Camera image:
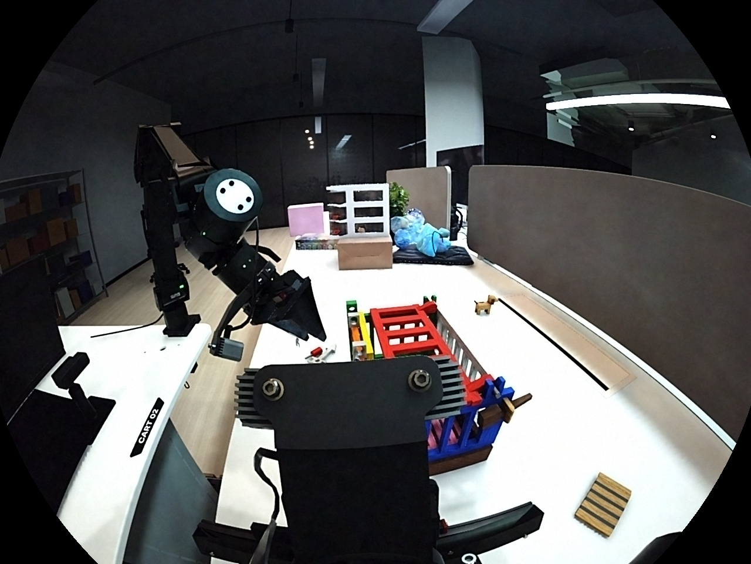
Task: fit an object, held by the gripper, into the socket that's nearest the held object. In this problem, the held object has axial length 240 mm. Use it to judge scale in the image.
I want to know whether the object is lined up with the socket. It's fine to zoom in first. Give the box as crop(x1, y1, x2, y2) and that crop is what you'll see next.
crop(300, 310, 400, 410)
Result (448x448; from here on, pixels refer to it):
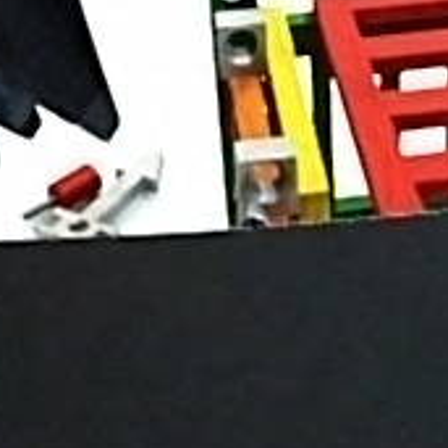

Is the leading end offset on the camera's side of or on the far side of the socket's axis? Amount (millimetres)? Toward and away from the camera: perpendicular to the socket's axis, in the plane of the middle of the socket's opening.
4.1 mm to the far side

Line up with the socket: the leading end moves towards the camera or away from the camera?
towards

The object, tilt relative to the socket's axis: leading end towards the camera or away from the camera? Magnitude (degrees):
Can't tell exactly from this view: somewhere between 26° towards and 4° away. I'd look again from closer, or from another side.

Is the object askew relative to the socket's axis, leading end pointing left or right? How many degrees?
Unclear from this view: probably between 13° left and 17° right. A closer look or another angle would help.

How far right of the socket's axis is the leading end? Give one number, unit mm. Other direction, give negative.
-4.5
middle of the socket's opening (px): (268, 182)
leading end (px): (253, 209)
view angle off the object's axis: 43°
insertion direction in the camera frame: [-0.16, -0.36, 0.92]
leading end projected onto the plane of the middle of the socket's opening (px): (251, 200)
